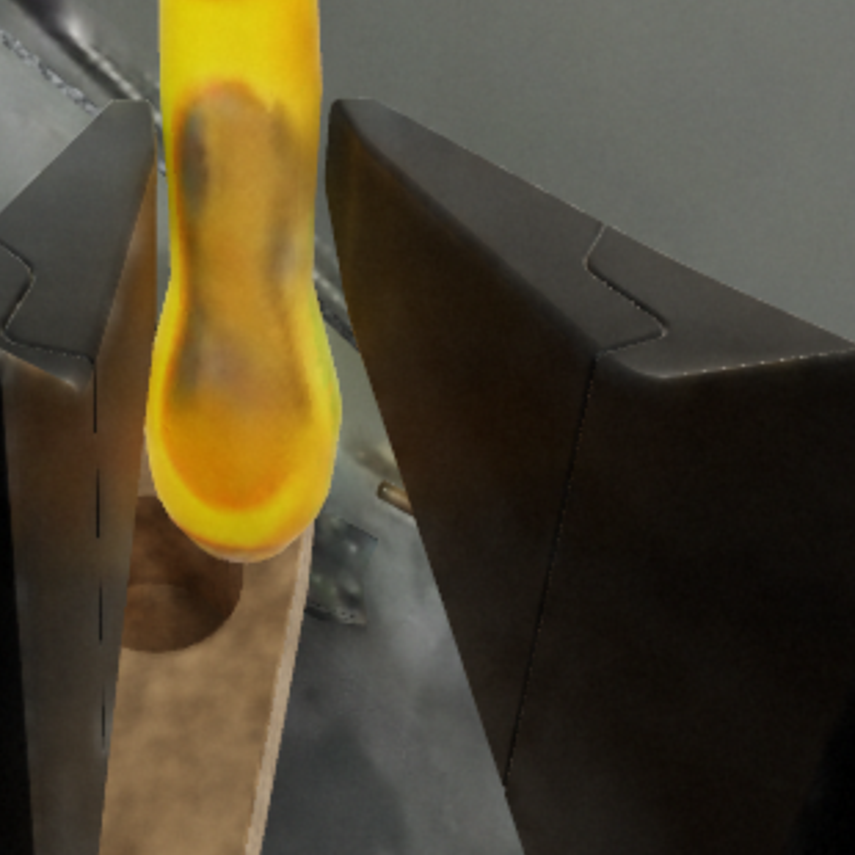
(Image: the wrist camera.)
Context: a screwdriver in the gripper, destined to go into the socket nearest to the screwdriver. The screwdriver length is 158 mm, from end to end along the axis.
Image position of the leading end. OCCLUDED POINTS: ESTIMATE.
[239, 524]

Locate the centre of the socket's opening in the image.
[153, 567]

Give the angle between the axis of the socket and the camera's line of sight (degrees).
35 degrees

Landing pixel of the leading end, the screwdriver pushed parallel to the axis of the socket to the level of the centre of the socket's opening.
[235, 628]

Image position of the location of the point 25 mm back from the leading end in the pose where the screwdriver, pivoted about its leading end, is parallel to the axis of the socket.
[246, 365]

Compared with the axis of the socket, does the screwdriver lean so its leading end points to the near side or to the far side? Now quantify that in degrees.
Near side, 8 degrees

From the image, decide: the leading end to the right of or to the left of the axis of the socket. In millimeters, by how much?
Right, 10.3 mm

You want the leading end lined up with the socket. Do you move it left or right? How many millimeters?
Left, 10.3 mm

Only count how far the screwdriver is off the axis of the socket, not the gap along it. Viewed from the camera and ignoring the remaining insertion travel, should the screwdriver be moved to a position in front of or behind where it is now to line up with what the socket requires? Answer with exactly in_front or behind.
behind

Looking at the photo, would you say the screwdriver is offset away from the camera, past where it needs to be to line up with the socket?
No
